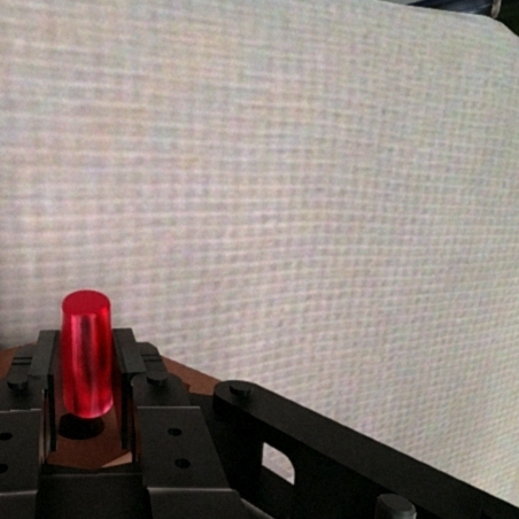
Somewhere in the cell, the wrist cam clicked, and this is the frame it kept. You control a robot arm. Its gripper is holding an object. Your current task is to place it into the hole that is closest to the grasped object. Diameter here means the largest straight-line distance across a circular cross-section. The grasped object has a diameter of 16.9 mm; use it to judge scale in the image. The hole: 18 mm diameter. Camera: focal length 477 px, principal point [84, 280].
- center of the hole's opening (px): [79, 425]
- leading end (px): [88, 399]
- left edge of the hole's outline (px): [53, 425]
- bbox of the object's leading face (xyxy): [64, 383, 112, 418]
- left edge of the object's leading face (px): [63, 400]
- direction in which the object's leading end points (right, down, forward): [0.02, 0.86, 0.51]
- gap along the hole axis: 9 mm

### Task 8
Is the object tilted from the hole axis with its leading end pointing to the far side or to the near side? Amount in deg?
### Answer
16 degrees to the far side

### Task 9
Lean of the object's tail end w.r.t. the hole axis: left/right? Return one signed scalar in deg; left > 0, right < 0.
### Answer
1

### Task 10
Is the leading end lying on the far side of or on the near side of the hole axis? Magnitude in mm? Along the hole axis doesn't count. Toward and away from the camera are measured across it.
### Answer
2 mm to the far side
